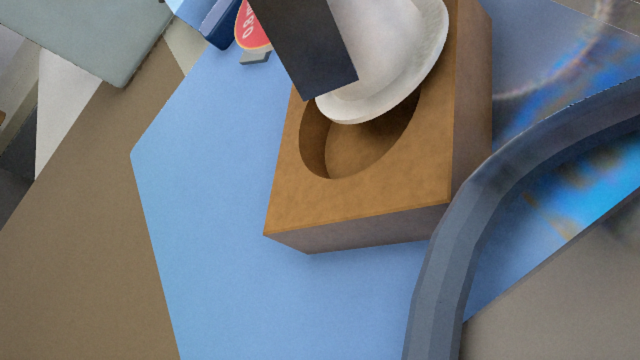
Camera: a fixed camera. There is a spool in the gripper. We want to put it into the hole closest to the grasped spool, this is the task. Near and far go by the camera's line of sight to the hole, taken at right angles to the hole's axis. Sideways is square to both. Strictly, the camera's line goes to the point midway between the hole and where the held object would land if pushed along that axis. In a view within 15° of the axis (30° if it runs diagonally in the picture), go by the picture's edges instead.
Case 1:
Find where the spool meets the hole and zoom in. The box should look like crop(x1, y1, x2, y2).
crop(240, 0, 560, 320)
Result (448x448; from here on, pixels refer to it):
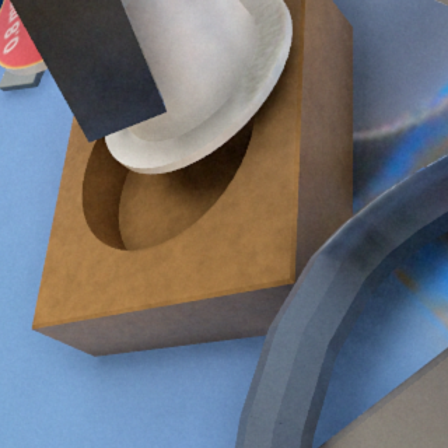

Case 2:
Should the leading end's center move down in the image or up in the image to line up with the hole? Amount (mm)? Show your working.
Leading end at (193, 79), hole at (160, 150)
Gap along the axis ≈ 3.3 mm
Pushed straight in, it lands at (201, 87)
Its miss has a component of 74.8 px up in the image
Scale that way ≈ 4.44 px/mm
Offset = 74.8 / 4.44 = 16.8 mm
So: Down, 16.8 mm

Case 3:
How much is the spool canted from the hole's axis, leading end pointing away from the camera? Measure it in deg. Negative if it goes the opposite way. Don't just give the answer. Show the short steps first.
If it were straight, the spool would be seen about 54° from end-on
It's seen about 57° from end-on
Its tail end leans 57 - 54 = 3° farther from the camera, so its leading end points closer to the camera
So: -3

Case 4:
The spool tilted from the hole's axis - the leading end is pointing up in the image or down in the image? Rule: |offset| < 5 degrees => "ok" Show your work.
Leading end at (193, 79)
20 mm back along its center line: (137, 22)
If it were straight, that would be at (136, 27)
The difference has a component of 4.7 px up in the image
At about 4.95 px/mm, that's 4.7 / 4.95 = 0.9 mm
Its tail end leans asin(0.9 / 20) = 3° that way, so its leading end points down in the image
So: ok
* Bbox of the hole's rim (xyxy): [81, 55, 254, 250]
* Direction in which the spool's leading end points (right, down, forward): [0.66, 0.45, 0.60]
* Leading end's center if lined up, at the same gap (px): (151, 143)
